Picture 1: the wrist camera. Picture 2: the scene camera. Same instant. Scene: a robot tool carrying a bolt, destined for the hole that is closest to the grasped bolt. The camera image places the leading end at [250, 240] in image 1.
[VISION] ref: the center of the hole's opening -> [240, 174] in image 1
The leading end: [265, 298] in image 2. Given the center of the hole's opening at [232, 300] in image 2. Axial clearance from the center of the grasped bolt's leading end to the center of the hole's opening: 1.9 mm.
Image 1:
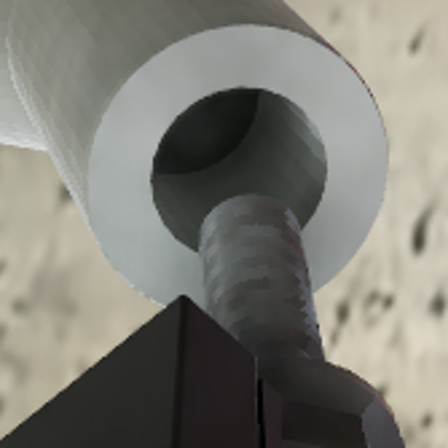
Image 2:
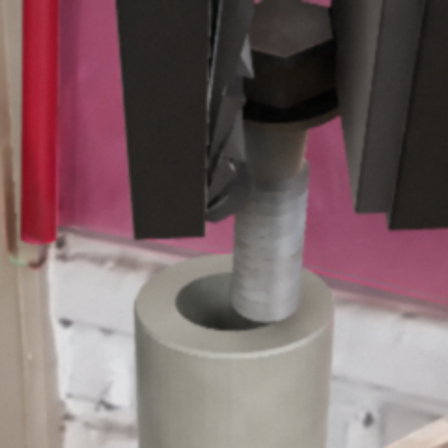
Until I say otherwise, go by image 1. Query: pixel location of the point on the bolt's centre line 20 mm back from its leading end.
[271, 379]
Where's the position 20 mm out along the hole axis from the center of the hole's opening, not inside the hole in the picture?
[306, 261]
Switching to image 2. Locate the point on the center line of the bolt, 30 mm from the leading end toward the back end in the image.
[277, 86]
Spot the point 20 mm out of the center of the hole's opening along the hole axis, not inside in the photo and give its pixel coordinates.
[234, 147]
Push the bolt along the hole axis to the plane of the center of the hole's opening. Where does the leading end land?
[264, 312]
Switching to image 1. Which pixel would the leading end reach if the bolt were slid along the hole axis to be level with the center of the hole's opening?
[244, 232]
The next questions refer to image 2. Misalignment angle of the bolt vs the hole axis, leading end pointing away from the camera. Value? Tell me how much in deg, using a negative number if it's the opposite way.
13
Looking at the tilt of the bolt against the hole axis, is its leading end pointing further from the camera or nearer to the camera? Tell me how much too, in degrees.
Further, 13°
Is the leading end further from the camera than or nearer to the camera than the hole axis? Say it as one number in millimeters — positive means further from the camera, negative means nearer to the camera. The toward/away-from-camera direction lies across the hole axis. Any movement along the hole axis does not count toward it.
-3
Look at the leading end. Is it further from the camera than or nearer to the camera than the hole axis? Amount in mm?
Nearer, 3 mm
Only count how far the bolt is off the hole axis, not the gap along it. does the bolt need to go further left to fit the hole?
yes
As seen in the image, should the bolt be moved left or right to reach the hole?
Left
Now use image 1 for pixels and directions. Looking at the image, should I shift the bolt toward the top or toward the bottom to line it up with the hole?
Shift it toward the top of the image.
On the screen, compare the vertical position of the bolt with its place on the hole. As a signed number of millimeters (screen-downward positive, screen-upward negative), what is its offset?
+5 mm
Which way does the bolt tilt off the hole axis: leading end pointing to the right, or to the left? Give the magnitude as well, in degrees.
Right, 9°
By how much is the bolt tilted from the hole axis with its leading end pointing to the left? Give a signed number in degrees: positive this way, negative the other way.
-9
